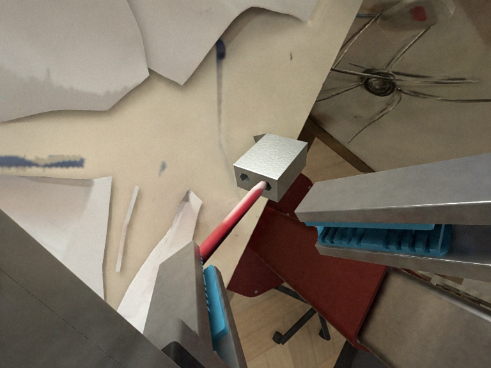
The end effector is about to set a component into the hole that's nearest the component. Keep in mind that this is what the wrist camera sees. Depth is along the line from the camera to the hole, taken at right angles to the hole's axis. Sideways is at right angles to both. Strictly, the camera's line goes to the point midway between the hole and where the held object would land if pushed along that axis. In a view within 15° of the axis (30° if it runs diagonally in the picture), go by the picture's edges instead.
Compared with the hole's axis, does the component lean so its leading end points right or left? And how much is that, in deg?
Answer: 0°
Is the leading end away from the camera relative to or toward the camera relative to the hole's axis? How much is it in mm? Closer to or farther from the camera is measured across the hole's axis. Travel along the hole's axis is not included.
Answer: toward, 6.6 mm
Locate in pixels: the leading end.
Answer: (265, 181)
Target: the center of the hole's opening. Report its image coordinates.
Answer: (265, 185)
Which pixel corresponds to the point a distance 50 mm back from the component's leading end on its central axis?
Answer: (227, 226)
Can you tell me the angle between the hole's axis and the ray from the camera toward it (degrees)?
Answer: 52°
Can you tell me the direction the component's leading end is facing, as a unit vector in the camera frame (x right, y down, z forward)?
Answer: [0.56, -0.59, 0.58]
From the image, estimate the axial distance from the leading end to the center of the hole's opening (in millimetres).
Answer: 2.1 mm
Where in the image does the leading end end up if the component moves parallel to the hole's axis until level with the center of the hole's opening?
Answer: (267, 180)
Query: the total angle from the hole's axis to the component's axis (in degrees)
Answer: 1°
